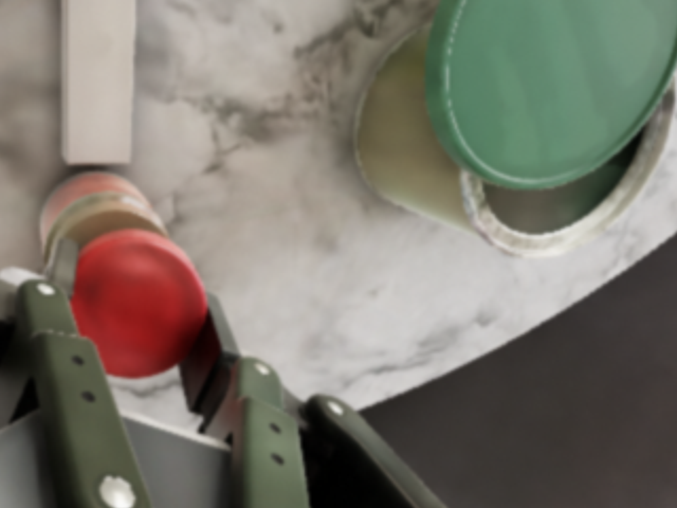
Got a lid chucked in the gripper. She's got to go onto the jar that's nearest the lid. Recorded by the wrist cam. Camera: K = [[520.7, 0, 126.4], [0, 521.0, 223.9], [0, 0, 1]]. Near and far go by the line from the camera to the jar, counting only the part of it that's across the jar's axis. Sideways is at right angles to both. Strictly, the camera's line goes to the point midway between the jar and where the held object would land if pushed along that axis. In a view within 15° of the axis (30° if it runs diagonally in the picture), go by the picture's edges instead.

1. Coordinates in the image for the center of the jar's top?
(114,270)

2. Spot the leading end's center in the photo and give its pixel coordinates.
(131,297)

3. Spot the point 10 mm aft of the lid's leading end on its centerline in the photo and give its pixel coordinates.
(134,308)

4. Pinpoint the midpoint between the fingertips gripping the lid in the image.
(129,290)

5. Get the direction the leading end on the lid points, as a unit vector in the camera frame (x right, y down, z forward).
[-0.07, -0.20, 0.98]

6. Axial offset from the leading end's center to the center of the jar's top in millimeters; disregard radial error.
9 mm

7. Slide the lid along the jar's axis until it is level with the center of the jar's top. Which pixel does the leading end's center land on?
(125,285)

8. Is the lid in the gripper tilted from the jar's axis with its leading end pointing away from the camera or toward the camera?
Away

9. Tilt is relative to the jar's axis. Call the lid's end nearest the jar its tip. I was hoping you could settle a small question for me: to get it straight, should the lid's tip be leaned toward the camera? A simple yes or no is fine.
Yes

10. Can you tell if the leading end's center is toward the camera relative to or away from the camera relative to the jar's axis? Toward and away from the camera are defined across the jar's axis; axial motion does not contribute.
Away

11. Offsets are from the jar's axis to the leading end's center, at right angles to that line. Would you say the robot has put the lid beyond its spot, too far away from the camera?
Yes

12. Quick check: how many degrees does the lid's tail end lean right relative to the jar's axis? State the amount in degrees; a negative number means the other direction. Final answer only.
-5

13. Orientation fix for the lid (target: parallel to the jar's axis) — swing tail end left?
No

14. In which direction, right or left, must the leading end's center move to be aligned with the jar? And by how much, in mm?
1 mm left
